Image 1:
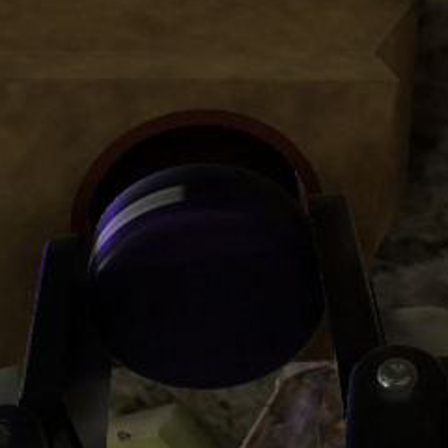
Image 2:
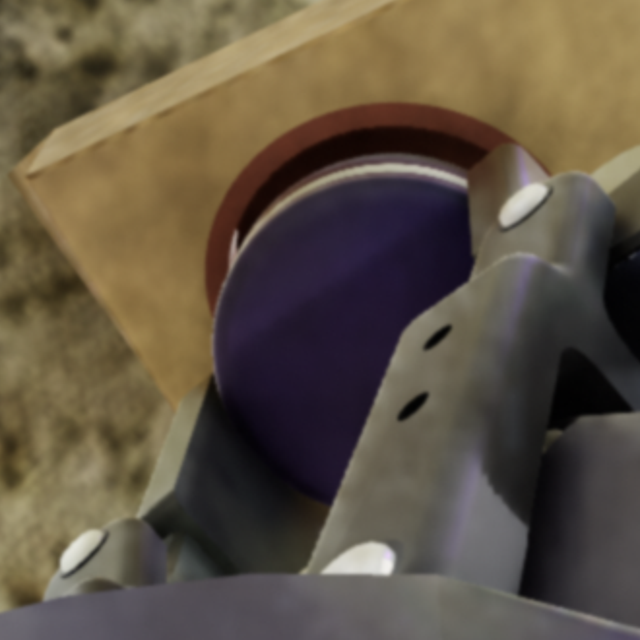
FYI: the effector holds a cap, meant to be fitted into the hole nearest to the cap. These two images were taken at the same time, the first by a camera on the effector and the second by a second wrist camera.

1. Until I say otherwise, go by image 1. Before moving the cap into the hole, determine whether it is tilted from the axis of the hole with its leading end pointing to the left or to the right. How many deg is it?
Right, 6.0°
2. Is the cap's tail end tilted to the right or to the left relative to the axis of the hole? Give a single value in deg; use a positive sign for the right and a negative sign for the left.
-6.0
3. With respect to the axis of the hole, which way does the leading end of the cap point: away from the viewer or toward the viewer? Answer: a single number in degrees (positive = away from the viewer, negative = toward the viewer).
-8.0
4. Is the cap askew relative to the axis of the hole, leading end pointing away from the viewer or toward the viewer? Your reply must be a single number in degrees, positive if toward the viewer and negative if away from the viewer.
8.0
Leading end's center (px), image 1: (204, 254)
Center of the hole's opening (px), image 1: (199, 228)
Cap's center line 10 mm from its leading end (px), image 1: (205, 293)
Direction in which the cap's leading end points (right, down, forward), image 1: [-0.03, -0.56, 0.83]
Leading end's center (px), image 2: (393, 315)
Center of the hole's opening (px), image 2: (394, 282)
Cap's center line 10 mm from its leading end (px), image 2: (391, 343)
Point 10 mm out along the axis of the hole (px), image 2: (393, 320)
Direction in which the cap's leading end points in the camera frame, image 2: [0.06, -0.26, 0.96]
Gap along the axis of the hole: 9.4 mm
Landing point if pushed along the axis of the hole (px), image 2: (394, 280)
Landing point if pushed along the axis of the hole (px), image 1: (198, 229)
